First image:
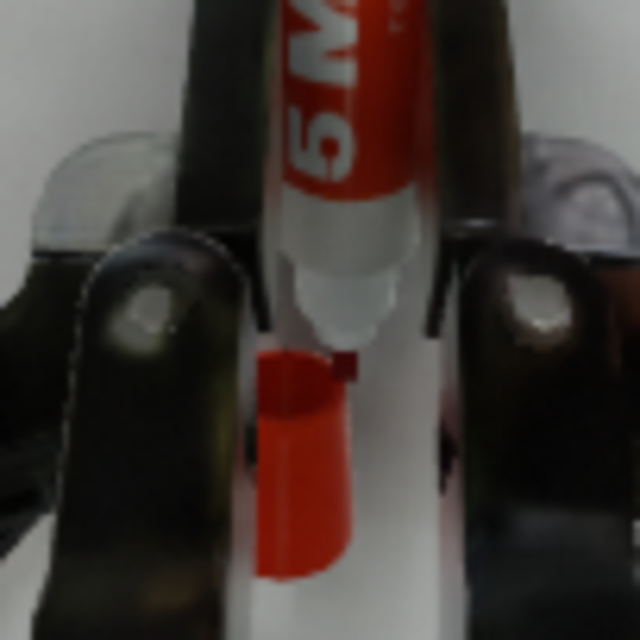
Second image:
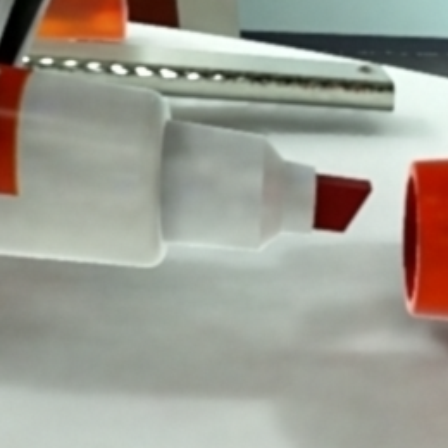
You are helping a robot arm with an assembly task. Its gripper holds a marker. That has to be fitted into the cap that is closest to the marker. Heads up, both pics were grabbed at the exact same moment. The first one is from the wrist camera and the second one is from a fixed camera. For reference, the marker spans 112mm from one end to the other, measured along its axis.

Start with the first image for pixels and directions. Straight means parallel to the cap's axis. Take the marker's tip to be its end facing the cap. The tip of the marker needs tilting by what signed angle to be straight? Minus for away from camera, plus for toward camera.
+5°
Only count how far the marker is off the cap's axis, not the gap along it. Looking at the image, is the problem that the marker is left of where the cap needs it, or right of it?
It's right of it.
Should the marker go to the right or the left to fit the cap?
It should go to the left.
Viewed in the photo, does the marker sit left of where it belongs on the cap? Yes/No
No
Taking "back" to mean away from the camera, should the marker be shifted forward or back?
back
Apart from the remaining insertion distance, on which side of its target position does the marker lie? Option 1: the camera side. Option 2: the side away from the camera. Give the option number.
1
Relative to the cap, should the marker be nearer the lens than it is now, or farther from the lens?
Farther
